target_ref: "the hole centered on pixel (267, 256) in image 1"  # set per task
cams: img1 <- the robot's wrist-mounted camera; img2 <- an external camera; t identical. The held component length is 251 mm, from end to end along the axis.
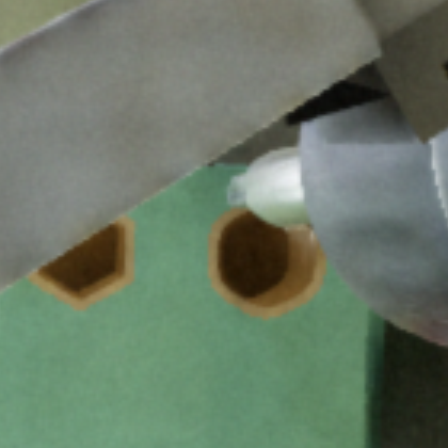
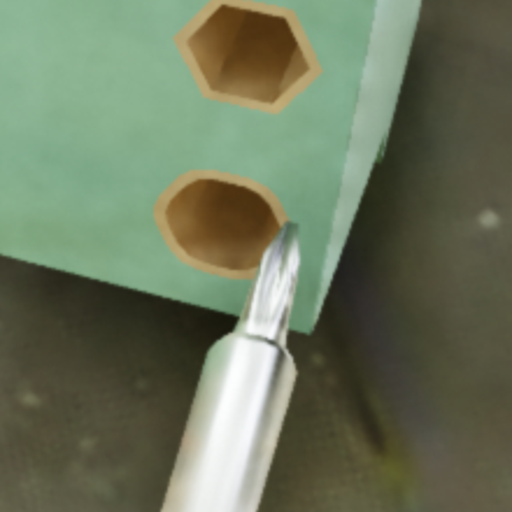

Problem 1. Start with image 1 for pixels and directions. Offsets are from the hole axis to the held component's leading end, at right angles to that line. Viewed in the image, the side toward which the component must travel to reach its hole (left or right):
Right
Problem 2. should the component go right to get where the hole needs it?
yes
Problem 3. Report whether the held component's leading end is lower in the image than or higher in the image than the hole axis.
Higher
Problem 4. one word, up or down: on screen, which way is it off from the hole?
up
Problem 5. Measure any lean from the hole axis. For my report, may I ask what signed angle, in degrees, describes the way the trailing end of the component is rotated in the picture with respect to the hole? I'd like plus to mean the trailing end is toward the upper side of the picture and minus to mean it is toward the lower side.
+2°
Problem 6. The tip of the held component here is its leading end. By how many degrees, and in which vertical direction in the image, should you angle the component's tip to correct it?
2° up
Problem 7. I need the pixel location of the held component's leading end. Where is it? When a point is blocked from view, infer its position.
(231, 194)
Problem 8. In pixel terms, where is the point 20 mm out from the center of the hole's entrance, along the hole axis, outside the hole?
(285, 258)
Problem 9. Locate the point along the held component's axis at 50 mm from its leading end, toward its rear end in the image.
(376, 171)
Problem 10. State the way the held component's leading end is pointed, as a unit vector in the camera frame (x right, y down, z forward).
[-0.35, 0.14, 0.93]
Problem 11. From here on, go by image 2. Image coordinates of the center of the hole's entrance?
(223, 225)
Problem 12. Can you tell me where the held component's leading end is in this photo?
(292, 222)
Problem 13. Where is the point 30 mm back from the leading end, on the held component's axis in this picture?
(228, 448)
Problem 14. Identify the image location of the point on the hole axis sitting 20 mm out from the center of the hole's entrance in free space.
(174, 341)
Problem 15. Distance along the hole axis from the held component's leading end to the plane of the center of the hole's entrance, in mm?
2.6 mm
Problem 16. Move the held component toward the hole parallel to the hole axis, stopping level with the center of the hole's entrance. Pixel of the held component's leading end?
(298, 207)
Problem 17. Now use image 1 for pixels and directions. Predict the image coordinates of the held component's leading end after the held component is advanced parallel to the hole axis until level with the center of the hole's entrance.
(229, 195)
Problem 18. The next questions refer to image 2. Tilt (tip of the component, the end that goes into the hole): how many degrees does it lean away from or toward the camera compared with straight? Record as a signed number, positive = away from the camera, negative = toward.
-13°
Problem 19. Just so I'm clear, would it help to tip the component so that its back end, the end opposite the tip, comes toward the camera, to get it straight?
Yes
